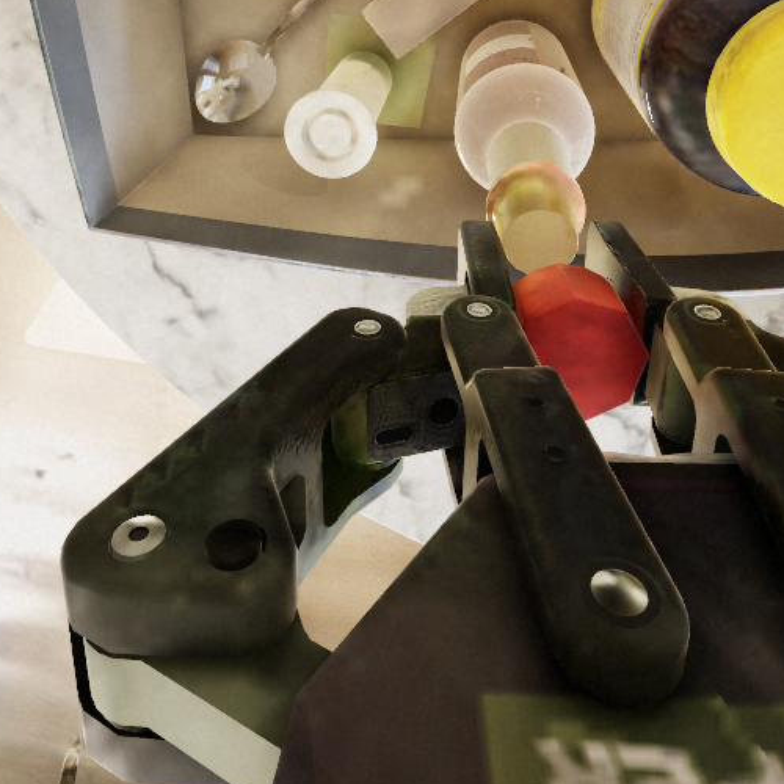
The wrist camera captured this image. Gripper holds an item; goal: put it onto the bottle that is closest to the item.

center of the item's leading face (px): (560, 320)
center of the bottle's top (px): (540, 243)
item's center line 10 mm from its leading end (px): (572, 348)
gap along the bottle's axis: 42.0 mm
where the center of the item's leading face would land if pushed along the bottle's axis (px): (544, 225)
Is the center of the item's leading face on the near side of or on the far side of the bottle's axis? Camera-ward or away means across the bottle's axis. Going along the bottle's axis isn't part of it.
near side
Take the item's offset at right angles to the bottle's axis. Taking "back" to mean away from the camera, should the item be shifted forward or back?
back
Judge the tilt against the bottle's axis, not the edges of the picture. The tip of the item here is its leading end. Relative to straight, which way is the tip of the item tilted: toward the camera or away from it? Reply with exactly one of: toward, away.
away
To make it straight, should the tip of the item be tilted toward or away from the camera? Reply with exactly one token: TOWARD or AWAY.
TOWARD
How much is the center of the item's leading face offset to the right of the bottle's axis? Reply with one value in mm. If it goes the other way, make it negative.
1.6
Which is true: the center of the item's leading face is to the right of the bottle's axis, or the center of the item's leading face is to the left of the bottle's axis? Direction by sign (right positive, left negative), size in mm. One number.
1.6
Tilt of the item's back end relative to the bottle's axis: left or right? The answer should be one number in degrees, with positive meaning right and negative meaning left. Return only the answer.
8
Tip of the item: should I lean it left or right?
Right.
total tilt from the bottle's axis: 8°
